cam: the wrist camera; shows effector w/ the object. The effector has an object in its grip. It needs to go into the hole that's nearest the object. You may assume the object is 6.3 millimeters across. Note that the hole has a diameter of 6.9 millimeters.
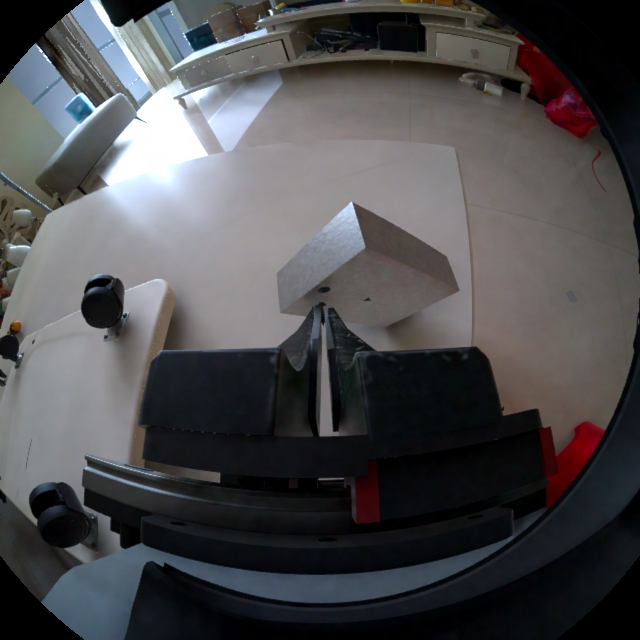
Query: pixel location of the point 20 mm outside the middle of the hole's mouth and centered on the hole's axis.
(330, 325)
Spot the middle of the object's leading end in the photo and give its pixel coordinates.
(319, 302)
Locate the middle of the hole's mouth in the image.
(324, 289)
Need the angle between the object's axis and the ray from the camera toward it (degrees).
78°
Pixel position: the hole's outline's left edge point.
(317, 291)
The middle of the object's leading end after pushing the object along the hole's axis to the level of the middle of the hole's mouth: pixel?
(318, 297)
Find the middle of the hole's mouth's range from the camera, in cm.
14.2 cm
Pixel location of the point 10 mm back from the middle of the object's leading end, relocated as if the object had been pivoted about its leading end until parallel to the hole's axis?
(322, 320)
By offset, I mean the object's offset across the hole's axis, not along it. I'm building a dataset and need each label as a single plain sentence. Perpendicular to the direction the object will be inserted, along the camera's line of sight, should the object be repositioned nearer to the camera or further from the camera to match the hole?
It should be repositioned nearer to the camera.
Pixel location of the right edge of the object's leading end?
(325, 302)
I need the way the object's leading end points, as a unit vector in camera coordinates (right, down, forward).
[-0.16, -0.98, 0.14]
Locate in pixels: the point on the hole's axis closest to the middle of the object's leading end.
(325, 295)
